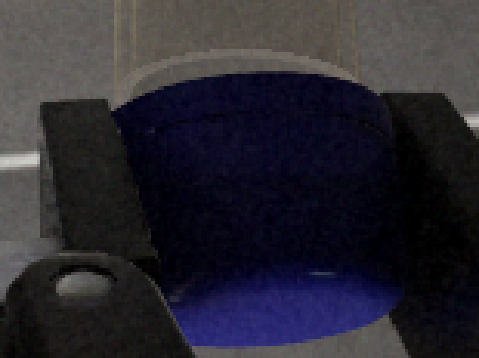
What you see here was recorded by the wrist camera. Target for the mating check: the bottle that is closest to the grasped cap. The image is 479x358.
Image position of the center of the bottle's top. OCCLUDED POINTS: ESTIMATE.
[236, 97]

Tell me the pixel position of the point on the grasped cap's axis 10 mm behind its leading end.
[251, 220]

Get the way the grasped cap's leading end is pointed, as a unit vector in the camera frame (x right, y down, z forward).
[-0.03, -0.89, 0.46]

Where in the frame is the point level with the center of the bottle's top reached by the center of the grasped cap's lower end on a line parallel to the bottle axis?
[240, 104]

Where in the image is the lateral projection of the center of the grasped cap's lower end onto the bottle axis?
[237, 120]

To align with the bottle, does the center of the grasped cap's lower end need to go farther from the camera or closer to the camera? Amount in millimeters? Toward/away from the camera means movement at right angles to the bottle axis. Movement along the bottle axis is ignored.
1.8 mm closer

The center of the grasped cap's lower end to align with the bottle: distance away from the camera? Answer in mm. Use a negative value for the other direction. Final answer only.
-1.8

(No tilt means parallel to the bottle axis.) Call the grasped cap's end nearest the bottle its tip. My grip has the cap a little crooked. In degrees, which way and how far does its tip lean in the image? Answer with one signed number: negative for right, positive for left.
4°

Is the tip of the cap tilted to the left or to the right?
The tip is tilted to the left.
